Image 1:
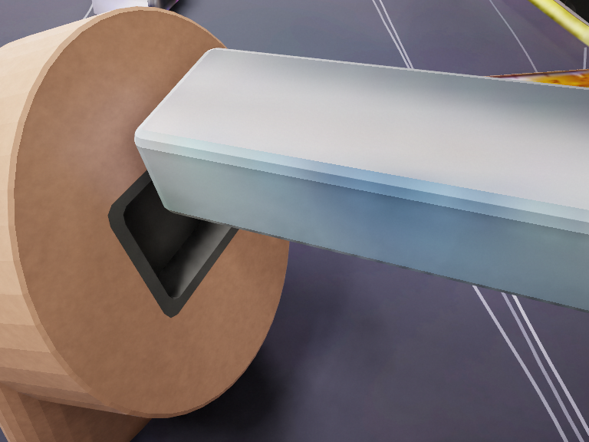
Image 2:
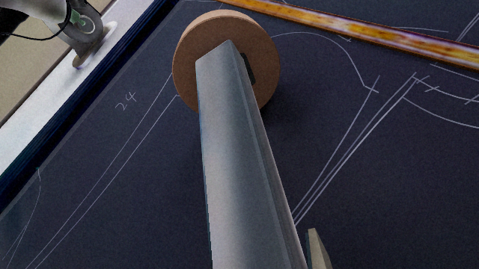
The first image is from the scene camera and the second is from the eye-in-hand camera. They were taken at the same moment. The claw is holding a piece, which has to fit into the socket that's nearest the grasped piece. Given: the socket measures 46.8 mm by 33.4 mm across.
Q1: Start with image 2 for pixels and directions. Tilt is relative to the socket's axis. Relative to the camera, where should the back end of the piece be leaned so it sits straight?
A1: Toward the camera
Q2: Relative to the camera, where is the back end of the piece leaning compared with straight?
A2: Away from the camera
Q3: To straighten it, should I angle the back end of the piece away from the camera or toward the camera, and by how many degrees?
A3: Toward the camera, 16 degrees
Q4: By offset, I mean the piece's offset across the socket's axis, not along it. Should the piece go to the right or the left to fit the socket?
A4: It should go to the right.
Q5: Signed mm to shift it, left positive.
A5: -5.9 mm
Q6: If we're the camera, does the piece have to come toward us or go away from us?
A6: away from us
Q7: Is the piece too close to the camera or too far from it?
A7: Too close
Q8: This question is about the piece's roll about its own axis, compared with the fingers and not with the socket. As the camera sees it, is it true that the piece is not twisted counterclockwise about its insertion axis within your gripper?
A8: Yes
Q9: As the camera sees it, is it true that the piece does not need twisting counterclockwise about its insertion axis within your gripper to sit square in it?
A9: No
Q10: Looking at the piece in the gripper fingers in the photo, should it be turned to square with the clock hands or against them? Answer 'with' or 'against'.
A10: against
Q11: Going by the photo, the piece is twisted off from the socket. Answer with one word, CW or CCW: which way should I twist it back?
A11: CW
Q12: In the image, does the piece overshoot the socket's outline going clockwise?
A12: No.
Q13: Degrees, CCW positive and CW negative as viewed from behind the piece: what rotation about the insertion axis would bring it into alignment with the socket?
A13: -9°
